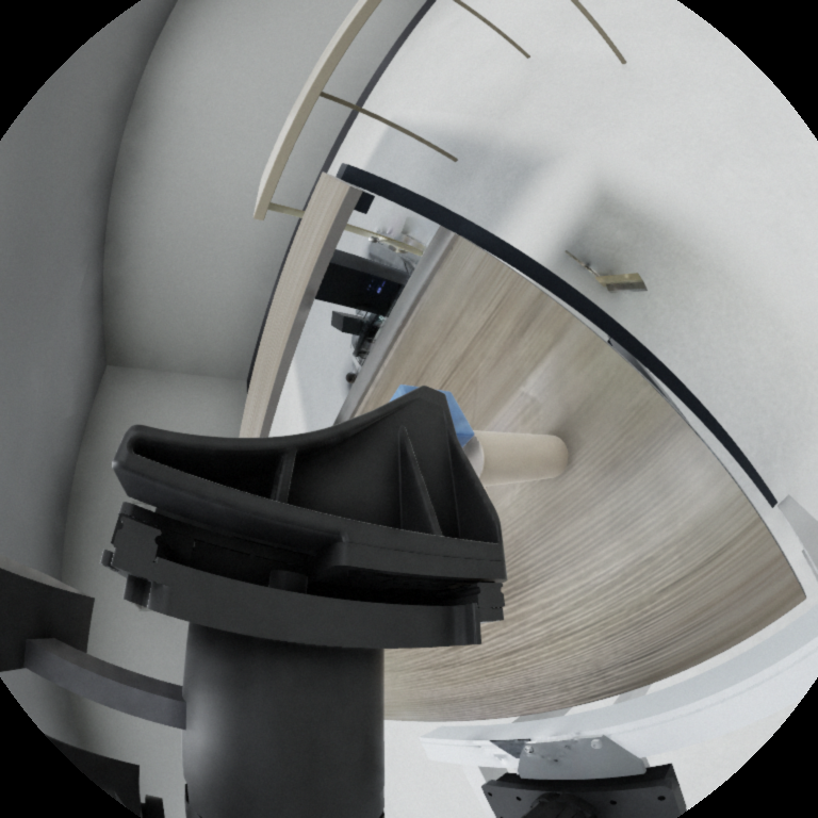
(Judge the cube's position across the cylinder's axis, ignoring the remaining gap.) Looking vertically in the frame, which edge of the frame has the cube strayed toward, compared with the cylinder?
The top edge

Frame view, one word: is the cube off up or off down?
up
